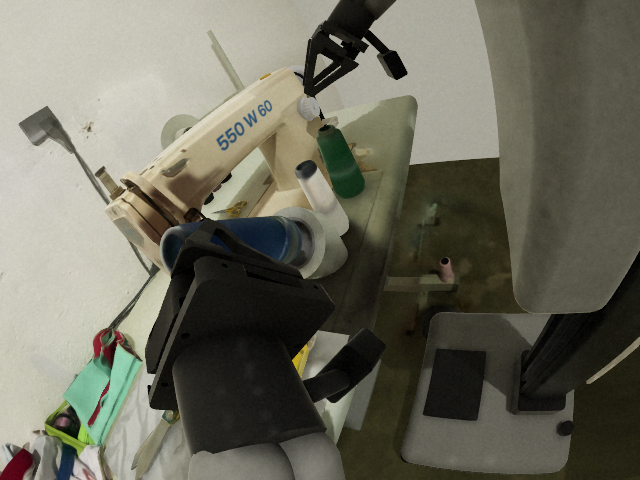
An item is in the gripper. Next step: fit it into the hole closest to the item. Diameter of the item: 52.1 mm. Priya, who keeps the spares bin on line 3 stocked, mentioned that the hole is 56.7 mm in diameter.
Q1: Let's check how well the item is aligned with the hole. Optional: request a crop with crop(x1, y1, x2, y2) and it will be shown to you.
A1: crop(150, 120, 400, 370)
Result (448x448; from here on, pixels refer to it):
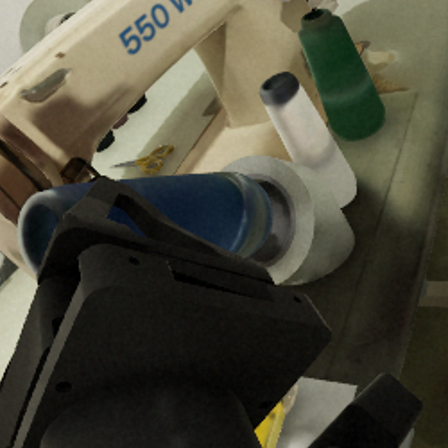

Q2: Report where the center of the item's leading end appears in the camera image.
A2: x=238, y=215

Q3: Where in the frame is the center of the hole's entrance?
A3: x=252, y=221

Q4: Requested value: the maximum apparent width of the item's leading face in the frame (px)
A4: 77 px

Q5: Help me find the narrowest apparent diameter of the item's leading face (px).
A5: 66 px

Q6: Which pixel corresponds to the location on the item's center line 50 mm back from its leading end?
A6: x=191, y=220

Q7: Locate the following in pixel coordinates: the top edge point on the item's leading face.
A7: x=238, y=176

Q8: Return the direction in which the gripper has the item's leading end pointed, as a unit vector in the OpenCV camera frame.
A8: [0.37, -0.05, 0.93]

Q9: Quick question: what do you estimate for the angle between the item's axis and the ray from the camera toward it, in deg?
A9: 30 degrees

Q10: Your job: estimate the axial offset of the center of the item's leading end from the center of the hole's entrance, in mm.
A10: 27.7 mm

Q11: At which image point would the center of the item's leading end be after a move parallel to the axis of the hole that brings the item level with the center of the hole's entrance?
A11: x=261, y=216

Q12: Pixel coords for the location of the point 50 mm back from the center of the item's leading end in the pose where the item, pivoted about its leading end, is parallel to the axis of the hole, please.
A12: x=187, y=213

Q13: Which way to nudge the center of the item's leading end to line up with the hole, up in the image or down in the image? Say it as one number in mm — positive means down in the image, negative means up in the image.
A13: 3.8

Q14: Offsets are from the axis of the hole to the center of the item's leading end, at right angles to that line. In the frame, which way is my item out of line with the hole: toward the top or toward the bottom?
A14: top

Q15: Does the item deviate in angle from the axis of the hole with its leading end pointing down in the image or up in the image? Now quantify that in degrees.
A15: Up, 4 degrees

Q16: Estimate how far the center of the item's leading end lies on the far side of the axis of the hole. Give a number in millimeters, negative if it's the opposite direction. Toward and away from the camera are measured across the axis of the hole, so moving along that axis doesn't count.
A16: -6.7

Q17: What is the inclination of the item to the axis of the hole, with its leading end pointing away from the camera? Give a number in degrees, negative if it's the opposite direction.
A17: 3

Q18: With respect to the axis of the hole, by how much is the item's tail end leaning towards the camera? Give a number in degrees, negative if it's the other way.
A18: 3
